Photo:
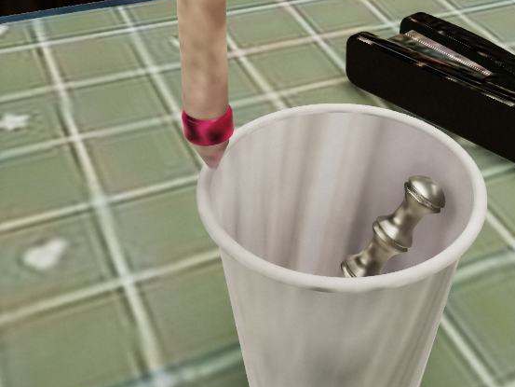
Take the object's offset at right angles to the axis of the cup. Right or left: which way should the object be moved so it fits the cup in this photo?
right
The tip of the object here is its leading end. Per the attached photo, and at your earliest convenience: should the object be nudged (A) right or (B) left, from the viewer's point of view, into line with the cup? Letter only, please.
A
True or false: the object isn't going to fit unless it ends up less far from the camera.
True
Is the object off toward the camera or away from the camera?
away from the camera
